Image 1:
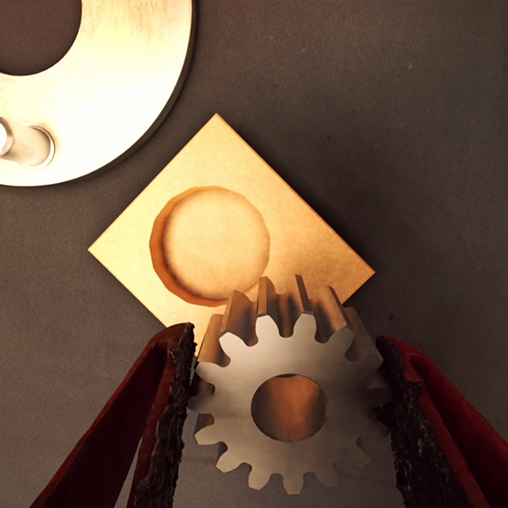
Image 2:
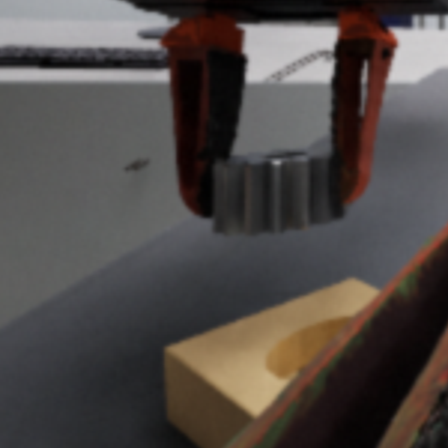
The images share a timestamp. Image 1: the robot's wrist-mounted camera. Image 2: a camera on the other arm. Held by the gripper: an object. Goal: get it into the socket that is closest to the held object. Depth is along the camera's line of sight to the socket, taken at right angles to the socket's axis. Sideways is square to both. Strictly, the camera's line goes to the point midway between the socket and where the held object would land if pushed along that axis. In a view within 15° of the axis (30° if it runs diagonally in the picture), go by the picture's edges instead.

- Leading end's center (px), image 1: (284, 350)
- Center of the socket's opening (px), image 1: (209, 246)
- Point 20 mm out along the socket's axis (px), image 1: (198, 251)
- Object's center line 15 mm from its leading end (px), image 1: (287, 381)
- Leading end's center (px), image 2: (283, 221)
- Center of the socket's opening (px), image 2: (337, 345)
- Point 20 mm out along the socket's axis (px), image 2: (336, 293)
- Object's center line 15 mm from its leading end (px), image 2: (283, 182)
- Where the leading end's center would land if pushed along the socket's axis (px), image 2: (285, 316)
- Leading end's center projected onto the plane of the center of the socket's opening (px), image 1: (281, 317)
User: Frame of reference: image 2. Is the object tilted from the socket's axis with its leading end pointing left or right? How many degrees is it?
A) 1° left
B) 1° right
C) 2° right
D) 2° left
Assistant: D
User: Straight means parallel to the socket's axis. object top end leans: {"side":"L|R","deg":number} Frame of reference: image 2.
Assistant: {"side":"R","deg":2}
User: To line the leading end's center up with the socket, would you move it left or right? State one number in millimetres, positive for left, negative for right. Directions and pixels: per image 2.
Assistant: -15.9
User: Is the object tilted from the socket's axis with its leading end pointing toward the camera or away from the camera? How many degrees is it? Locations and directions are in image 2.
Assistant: 9° toward
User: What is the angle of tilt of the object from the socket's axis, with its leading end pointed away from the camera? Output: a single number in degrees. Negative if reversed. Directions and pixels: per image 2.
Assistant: -9
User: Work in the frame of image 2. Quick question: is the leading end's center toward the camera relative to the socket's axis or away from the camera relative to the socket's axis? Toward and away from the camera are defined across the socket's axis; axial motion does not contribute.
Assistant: Away
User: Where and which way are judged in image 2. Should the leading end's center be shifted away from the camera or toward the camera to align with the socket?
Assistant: Toward
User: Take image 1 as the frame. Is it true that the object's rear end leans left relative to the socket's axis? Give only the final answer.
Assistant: No
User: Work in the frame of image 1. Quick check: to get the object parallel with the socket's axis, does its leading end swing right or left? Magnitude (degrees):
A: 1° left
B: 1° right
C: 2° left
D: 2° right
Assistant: D
